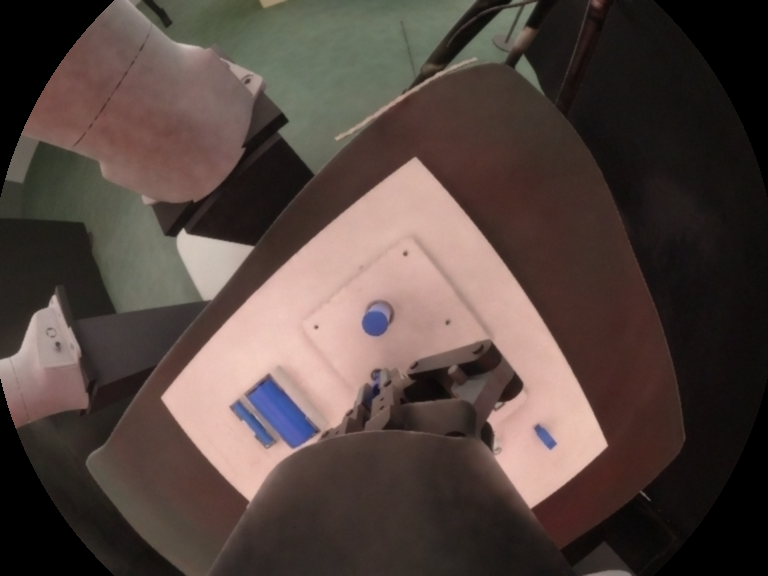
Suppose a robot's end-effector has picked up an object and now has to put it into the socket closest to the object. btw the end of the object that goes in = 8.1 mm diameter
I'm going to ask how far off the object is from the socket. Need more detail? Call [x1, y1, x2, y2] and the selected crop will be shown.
[320, 330, 420, 430]
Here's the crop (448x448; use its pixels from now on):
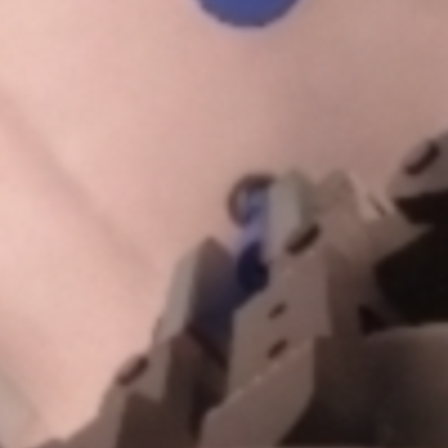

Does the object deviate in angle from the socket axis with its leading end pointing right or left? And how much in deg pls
Can't tell exactly from this view: probably between 29° left and 34° right. I'd look again from closer, or from another side.

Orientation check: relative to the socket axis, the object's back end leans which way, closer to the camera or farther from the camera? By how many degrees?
Can't tell exactly from this view: probably between 26° closer and 37° farther. I'd look again from closer, or from another side.

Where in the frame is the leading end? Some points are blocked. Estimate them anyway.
(267, 207)

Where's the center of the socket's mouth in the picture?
(263, 205)

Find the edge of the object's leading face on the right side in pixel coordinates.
(290, 211)

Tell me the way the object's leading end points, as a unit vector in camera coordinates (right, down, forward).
[-0.06, -0.04, 1.00]

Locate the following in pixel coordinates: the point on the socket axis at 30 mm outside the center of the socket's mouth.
(250, 274)

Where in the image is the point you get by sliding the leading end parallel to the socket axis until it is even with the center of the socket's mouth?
(268, 204)
